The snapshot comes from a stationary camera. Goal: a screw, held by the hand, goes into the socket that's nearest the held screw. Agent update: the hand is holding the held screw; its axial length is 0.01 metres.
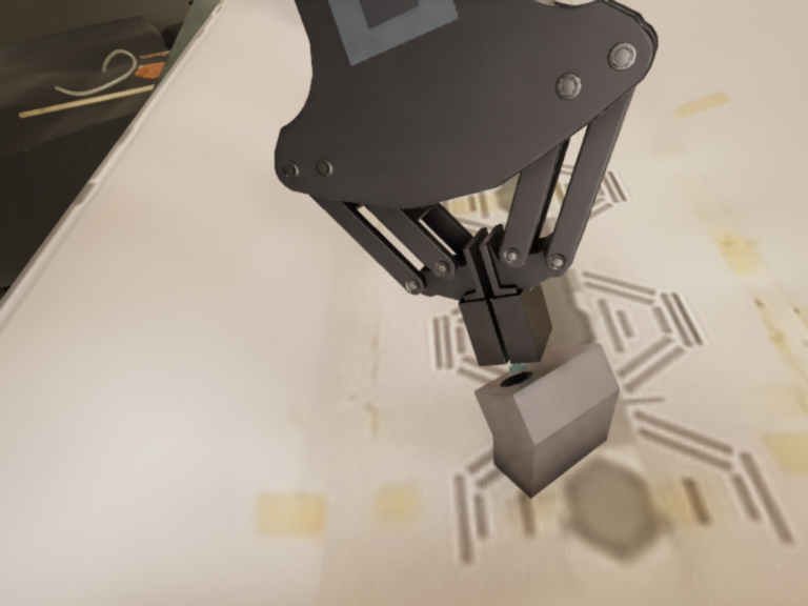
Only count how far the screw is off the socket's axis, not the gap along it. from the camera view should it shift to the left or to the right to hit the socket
to the left
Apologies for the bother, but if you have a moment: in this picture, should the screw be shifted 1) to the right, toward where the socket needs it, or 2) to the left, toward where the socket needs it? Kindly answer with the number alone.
2
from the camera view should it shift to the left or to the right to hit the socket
to the left
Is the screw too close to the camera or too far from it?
Too far
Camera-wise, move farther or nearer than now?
Nearer
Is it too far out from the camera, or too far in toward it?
Too far out from the camera, 2.7 mm.
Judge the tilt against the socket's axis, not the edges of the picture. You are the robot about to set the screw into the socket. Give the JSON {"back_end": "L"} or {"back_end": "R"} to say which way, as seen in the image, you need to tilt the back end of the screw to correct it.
{"back_end": "L"}
